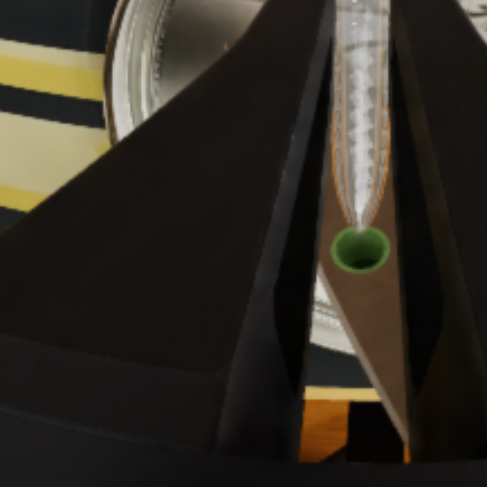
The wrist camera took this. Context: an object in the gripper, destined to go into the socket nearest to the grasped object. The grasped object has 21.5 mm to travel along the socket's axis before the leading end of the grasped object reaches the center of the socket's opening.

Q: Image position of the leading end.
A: [359, 226]

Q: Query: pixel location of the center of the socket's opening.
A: [360, 248]

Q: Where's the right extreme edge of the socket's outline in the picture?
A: [384, 244]

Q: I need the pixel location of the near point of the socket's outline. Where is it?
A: [364, 269]

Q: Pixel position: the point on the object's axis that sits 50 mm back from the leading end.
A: [362, 38]

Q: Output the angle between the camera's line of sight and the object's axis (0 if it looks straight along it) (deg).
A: 35 degrees

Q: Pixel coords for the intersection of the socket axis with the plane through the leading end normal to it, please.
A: [351, 205]

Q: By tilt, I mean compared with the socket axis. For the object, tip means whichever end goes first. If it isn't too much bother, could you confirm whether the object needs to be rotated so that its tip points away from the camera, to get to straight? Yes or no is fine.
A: Yes

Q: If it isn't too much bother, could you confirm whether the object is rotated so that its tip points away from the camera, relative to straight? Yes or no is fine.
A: No

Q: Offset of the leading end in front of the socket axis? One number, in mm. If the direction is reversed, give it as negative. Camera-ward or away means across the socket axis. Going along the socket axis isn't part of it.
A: 5

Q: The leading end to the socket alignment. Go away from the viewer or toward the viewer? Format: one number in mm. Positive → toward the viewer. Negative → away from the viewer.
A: -5
